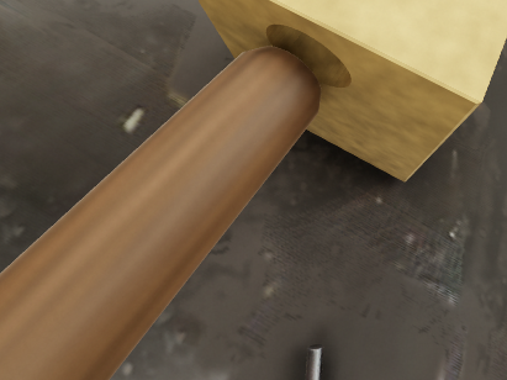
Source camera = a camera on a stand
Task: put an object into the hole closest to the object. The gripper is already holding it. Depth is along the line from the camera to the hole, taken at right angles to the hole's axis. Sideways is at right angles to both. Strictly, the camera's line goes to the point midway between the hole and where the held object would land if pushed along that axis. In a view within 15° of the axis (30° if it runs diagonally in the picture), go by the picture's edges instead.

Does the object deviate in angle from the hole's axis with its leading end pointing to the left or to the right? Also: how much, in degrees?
right, 5 degrees

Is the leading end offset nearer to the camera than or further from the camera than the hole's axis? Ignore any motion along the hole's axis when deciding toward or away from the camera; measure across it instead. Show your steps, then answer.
Leading end at [292, 71], hole at [308, 58]
Gap along the axis ≈ 3.3 mm
Pushed straight in, it lands at [300, 61]
Its miss has a component of 6.9 px further from the camera
Scale that way ≈ 1.42 px/mm
Offset = 6.9 / 1.42 = 4.9 mm
So: further

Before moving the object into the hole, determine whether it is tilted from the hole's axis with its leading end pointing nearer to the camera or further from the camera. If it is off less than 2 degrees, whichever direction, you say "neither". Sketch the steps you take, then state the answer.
If it were straight, the object would be seen about 73° from end-on
It's seen about 66° from end-on
Its rear end leans 73 - 66 = 7° nearer to the camera, so its leading end points further from the camera
So: further
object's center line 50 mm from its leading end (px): [77, 303]
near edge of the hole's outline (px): [320, 43]
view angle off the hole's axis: 70 degrees
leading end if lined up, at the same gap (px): [300, 69]
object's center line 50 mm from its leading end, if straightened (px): [114, 306]
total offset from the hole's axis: 5.0 mm
